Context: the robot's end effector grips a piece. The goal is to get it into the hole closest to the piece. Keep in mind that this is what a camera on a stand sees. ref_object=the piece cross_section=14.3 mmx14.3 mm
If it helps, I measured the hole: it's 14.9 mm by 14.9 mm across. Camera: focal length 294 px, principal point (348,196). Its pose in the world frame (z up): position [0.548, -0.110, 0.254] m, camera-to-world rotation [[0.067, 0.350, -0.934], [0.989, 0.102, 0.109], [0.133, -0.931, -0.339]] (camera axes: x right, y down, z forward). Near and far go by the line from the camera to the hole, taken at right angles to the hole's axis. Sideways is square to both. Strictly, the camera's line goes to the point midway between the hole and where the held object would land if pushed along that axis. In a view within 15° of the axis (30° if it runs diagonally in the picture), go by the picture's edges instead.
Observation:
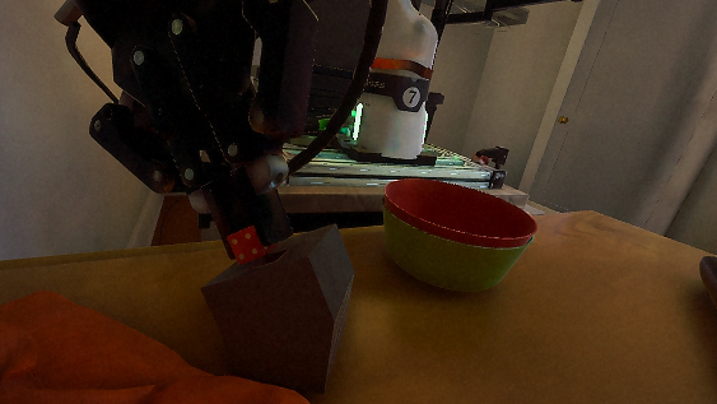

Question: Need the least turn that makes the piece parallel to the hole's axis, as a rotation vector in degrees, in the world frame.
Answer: [-3, 5, 2]

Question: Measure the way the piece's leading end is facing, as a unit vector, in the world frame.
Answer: [0.32, 0.48, -0.82]

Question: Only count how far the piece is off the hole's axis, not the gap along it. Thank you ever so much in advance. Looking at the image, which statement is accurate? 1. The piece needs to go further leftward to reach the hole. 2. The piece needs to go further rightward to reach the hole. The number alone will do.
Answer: 2

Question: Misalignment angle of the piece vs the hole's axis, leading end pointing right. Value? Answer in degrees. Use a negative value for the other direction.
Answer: 1

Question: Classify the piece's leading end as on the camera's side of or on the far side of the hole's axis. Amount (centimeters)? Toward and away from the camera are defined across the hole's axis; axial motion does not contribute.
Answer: Unclear from this view: probably between 0.60 cm to the camera's side and 0.60 cm to the far side. A closer look or another angle would help.

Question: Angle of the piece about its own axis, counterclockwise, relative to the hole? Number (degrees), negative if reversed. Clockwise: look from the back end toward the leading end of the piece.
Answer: 0

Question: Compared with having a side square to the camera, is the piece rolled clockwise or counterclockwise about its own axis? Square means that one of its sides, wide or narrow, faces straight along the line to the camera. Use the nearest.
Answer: clockwise

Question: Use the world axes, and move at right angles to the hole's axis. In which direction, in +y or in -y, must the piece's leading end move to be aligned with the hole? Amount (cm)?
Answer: +y, 0.32 cm

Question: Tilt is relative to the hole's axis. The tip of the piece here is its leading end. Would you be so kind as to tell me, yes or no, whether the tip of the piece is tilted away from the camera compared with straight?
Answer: No

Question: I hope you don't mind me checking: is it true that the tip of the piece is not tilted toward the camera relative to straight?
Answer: No

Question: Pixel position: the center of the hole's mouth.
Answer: (268,258)

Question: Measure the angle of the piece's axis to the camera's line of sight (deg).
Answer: 85°

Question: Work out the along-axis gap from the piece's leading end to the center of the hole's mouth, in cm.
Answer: 0.26 cm

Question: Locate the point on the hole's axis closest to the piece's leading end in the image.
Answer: (266,253)

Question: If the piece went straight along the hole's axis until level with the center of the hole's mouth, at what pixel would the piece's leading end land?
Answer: (262,260)

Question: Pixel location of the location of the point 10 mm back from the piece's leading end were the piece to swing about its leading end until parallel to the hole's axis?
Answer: (251,236)
